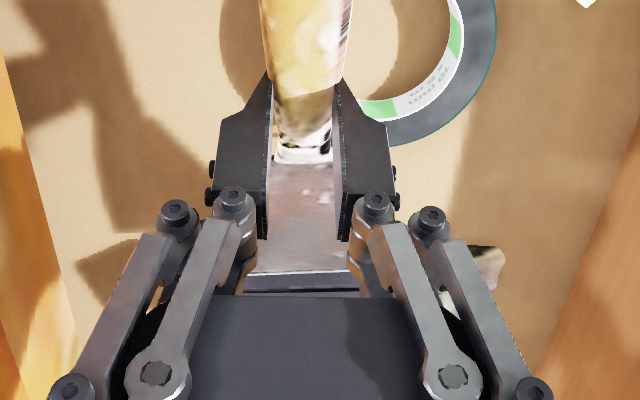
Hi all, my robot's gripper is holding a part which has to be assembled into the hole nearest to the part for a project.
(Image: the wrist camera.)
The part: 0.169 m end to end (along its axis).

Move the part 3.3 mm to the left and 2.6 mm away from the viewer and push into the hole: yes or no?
No. That move goes the wrong way. Move the part 3.3 mm to the right and 2.6 mm away from the viewer. Then guide it straight in.
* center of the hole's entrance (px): [307, 289]
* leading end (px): [301, 273]
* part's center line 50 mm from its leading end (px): [301, 203]
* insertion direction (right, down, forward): [-0.04, 0.67, 0.74]
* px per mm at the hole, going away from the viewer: 1.7
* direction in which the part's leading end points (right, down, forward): [-0.02, 0.66, 0.75]
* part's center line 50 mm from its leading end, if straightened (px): [302, 202]
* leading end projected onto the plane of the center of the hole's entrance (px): [300, 293]
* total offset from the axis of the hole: 4.2 mm
